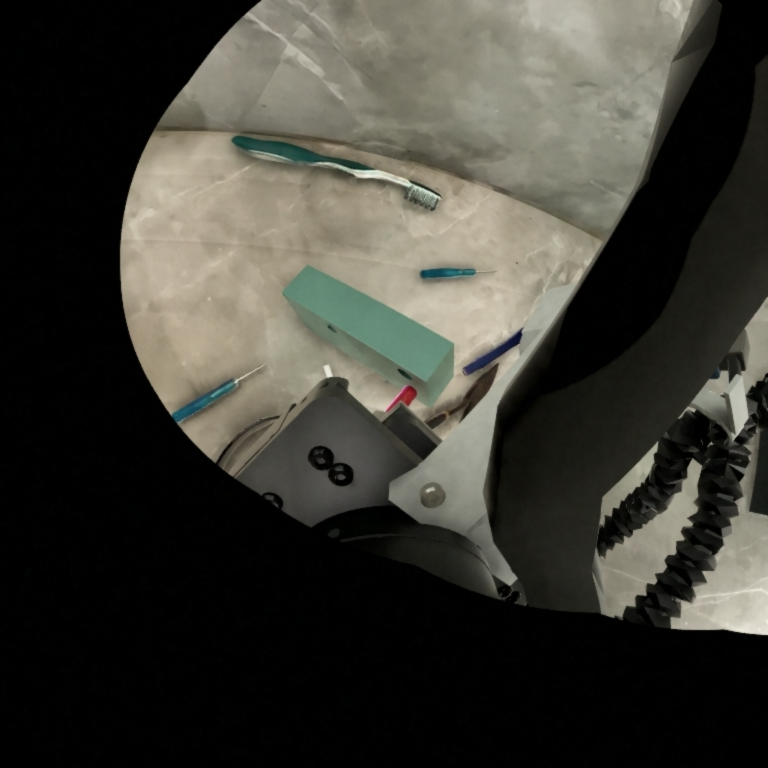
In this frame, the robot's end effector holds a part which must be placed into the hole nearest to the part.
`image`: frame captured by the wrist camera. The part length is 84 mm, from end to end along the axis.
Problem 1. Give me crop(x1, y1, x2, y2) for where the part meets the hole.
crop(360, 310, 460, 410)
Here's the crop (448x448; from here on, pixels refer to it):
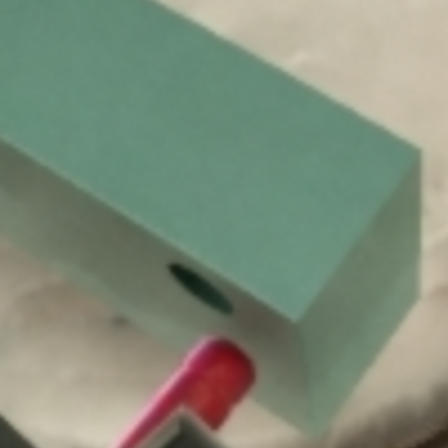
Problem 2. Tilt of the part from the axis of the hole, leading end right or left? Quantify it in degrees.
right, 2°
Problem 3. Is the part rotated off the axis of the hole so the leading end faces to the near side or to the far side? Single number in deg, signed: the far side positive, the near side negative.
-4
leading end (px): x=240, y=347
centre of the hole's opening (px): x=201, y=289
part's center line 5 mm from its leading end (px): x=213, y=380
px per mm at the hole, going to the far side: 2.1
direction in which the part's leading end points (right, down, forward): [0.63, -0.76, 0.12]
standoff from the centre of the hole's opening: 2.4 mm
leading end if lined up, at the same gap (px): x=189, y=304
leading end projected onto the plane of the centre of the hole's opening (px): x=251, y=332
